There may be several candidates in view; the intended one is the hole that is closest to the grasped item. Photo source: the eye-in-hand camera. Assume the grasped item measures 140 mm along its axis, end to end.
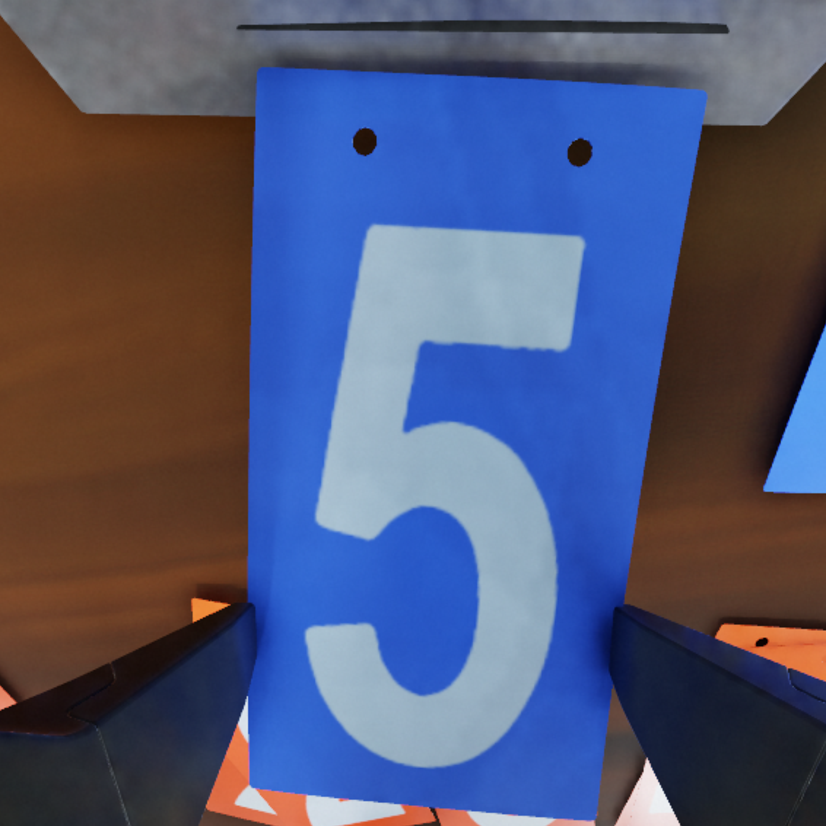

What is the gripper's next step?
Shift the grasped item 5.8 mm towards the camera. Then guide it straight in.

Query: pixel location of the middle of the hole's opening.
(478, 25)

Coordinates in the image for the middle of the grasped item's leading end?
(478, 71)

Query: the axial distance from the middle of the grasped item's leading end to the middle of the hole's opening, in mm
2.3 mm

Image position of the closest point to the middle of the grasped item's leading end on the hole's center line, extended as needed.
(477, 42)

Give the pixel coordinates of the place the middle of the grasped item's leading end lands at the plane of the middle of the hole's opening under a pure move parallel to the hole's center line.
(479, 56)

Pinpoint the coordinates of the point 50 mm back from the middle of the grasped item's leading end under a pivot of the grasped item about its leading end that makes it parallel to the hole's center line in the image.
(458, 378)
